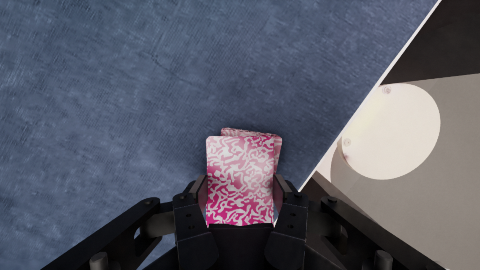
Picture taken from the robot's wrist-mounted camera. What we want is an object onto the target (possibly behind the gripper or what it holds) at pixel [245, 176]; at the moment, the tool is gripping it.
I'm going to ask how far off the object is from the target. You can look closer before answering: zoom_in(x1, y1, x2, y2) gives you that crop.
zoom_in(120, 70, 320, 270)
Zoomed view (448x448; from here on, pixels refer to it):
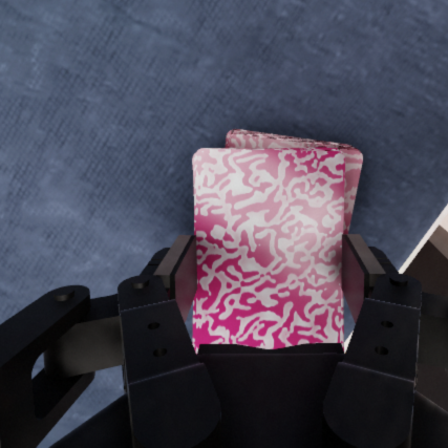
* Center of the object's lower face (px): (271,255)
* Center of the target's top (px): (281,238)
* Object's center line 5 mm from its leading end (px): (271,260)
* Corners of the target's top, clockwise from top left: (227,131), (365,151), (328,334), (203,319)
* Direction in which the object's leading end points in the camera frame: [-0.01, -0.06, 1.00]
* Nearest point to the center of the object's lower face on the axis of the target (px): (282,253)
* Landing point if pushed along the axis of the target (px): (270,240)
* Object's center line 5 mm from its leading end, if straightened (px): (271,261)

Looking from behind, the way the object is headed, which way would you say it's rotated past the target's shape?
Counterclockwise.

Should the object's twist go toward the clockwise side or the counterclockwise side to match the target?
clockwise

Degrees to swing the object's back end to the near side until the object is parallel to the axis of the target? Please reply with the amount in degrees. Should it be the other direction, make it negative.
-7

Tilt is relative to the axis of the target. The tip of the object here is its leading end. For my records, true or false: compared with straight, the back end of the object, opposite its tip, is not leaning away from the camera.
True
